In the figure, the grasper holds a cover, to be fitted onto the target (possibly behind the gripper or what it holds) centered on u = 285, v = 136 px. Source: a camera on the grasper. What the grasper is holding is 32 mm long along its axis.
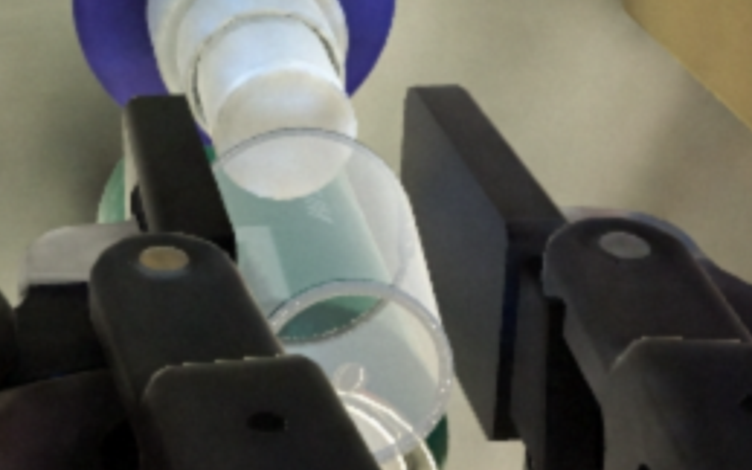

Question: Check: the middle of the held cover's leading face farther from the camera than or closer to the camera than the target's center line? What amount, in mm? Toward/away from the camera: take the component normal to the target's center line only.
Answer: Farther, 2 mm

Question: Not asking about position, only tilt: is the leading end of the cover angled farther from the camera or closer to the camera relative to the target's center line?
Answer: Farther

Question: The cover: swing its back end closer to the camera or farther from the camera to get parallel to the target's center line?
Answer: Farther

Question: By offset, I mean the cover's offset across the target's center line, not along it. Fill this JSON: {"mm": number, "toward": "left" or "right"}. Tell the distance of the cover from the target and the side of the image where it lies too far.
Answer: {"mm": 3, "toward": "left"}

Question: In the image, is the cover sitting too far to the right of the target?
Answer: No

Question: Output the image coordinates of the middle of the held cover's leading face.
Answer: [295, 236]

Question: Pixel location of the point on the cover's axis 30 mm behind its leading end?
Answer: [347, 370]

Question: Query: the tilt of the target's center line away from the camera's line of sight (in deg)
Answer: 26°

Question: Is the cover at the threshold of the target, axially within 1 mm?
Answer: No

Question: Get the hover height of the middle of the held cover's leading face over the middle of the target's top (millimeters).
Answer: 20 mm

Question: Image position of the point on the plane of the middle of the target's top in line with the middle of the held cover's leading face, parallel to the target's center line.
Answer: [270, 159]

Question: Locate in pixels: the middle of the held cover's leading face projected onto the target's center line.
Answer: [313, 211]
